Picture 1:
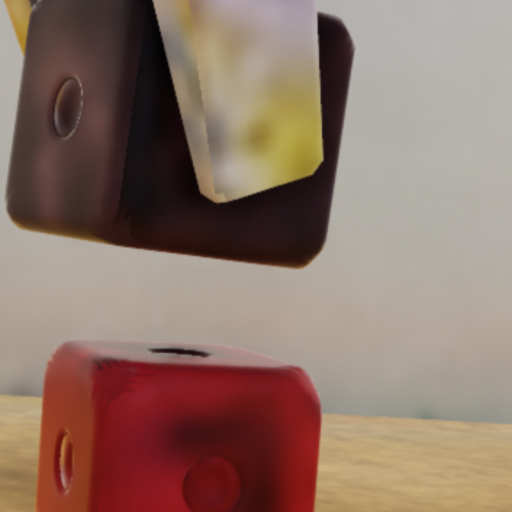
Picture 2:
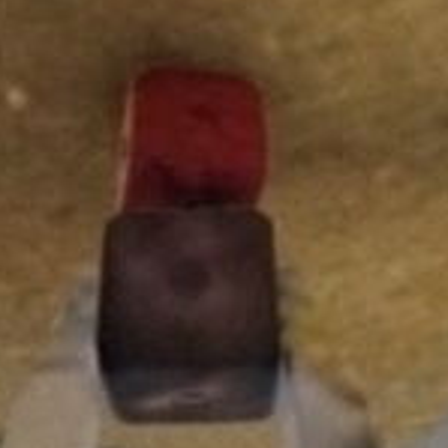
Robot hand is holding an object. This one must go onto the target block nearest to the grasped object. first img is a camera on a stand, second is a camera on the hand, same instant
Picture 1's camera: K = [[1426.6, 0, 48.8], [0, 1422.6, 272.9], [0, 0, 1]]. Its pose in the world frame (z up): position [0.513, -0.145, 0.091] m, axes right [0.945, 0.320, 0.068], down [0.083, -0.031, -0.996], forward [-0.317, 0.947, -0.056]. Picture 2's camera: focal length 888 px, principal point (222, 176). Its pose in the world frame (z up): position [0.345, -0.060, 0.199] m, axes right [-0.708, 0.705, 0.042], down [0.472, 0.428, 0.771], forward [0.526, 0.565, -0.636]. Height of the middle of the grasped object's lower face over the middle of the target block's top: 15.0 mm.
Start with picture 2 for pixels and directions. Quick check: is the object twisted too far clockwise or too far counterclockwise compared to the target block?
counterclockwise
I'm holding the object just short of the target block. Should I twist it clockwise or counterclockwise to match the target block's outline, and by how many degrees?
Clockwise, 12.4 degrees.
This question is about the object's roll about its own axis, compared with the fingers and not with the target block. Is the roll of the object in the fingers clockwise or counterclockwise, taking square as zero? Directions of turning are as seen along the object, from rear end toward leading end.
Counterclockwise
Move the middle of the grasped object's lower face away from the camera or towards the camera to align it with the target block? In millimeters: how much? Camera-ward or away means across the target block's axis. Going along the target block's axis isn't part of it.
Away, 5.4 mm
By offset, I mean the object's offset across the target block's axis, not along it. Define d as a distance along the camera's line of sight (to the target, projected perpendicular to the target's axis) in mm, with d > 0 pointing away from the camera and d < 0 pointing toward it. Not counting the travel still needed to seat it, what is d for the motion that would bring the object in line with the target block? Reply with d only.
5.4
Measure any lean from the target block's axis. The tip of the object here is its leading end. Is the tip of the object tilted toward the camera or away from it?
toward
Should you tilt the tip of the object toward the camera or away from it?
away
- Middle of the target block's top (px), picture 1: (179, 352)
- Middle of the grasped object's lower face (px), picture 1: (156, 249)
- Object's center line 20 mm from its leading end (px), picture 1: (175, 111)
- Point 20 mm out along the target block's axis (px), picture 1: (189, 216)
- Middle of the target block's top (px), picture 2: (190, 208)
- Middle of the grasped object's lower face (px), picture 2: (191, 246)
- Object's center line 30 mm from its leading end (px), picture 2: (191, 371)
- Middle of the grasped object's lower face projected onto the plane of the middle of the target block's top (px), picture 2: (190, 194)
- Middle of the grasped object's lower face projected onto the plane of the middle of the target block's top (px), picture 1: (148, 352)
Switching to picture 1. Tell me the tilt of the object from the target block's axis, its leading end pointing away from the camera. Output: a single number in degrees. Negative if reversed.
-1.0
